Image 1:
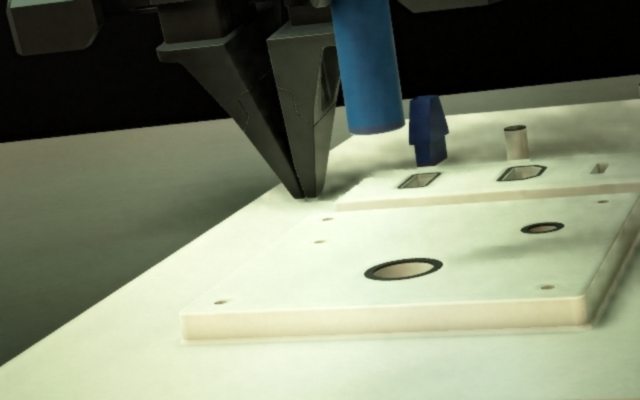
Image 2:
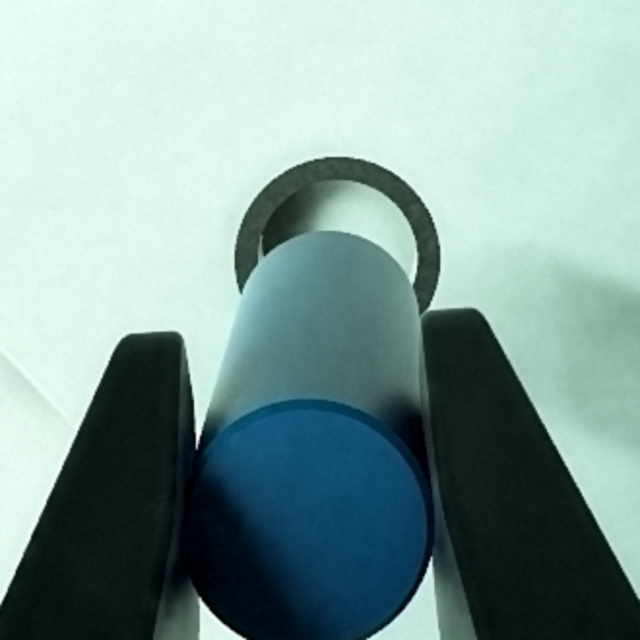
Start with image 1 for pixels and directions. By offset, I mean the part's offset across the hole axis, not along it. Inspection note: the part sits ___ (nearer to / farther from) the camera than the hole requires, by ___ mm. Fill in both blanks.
Farther from, 3.7 mm
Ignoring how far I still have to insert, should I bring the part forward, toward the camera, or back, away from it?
I should bring it forward.
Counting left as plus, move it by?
-1.9 mm
